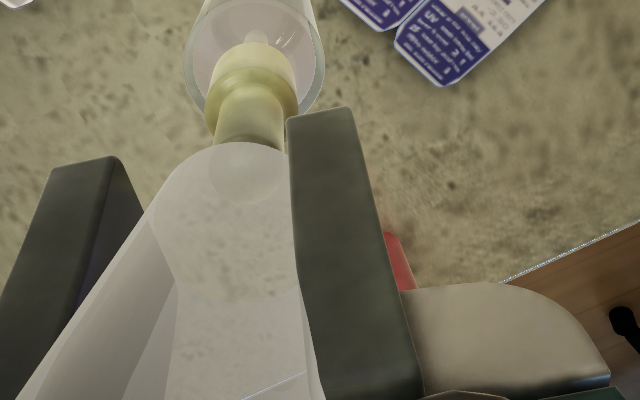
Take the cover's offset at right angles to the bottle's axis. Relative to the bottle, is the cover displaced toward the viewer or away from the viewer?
Toward the viewer
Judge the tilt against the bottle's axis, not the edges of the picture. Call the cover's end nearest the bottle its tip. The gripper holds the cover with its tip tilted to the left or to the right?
The tip is tilted to the right.
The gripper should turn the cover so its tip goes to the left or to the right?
So the tip goes to the left.
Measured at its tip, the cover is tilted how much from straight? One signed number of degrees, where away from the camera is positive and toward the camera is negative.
+7.9°
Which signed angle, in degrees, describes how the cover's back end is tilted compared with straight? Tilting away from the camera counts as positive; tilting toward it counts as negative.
-7.9°
